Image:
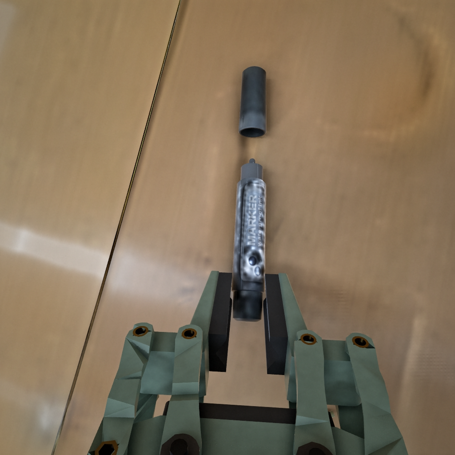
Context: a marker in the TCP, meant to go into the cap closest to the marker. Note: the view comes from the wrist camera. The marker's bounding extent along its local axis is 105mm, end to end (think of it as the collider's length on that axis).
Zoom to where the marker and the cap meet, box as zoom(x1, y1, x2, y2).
zoom(170, 80, 320, 230)
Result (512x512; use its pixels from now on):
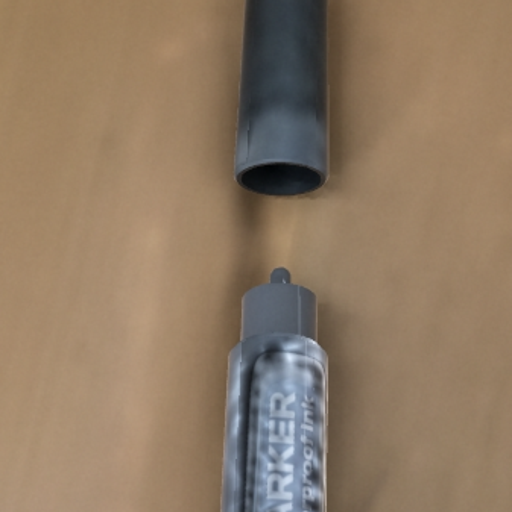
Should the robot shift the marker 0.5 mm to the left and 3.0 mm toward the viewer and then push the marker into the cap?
Not yet. That move goes the wrong way. Swing the marker's rear end 14° away from the viewer, pivoting on its leading end. Shift the marker 0.5 mm to the left and 3.0 mm away from the viewer. Then push it straight in.
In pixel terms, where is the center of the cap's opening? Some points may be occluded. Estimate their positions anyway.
[280, 179]
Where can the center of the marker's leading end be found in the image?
[280, 268]
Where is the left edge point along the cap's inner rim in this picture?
[240, 179]
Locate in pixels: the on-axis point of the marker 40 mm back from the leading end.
[274, 458]
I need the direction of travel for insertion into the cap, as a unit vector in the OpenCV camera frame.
[0.04, -1.00, 0.08]
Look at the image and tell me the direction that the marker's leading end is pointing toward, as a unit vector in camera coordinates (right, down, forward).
[0.05, -0.95, 0.31]
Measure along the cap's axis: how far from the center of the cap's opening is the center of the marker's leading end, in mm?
19.2 mm
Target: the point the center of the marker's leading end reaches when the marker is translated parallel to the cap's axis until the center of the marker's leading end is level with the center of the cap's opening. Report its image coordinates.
[283, 173]
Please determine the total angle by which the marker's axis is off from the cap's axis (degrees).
14°
